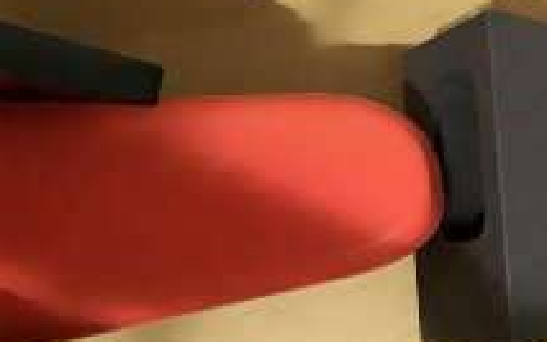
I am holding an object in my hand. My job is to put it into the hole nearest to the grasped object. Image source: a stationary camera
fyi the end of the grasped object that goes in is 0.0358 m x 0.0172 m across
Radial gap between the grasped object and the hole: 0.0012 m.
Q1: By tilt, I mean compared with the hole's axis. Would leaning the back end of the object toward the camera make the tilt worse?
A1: No

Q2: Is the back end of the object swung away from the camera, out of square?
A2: Yes

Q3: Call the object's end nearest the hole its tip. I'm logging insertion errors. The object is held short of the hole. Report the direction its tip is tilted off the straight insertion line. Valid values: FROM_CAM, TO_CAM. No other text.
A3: TO_CAM

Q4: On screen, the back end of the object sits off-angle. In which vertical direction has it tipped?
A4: Down

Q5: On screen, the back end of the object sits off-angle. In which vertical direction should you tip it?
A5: Up

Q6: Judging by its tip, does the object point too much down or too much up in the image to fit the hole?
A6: up

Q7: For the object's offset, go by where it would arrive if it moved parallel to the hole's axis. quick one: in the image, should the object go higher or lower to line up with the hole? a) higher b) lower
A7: a

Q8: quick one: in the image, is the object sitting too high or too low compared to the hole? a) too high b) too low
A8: b
